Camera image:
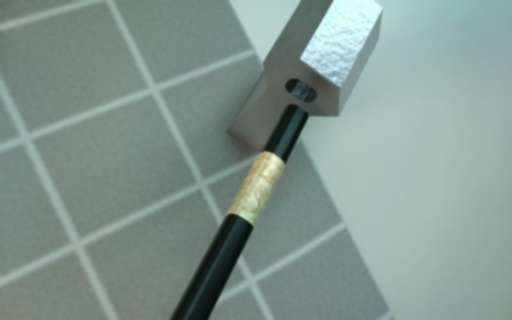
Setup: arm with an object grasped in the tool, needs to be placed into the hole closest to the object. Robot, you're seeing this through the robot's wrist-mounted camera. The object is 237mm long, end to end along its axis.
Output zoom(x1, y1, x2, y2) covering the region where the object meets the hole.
zoom(220, 50, 390, 220)
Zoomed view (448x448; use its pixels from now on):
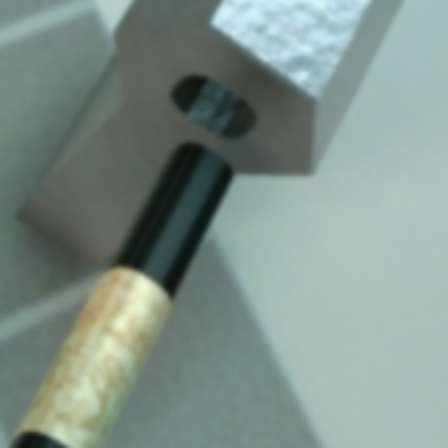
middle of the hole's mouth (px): (213, 107)

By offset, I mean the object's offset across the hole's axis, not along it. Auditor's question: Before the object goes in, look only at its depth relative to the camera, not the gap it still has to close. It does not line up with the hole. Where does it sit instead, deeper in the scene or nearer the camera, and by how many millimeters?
Deeper in the scene, 2 mm

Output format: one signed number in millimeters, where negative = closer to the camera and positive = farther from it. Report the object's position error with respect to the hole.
2
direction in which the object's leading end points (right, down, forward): [0.40, -0.74, 0.53]
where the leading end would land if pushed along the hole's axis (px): (225, 122)

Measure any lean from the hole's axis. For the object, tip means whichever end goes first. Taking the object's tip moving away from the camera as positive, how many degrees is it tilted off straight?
10.2°

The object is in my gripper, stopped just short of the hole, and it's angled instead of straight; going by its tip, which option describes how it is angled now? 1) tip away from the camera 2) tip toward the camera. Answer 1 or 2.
1

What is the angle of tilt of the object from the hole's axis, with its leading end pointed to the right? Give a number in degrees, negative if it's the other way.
-1.1
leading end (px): (202, 164)
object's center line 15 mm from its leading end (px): (149, 265)
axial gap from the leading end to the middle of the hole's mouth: 6 mm
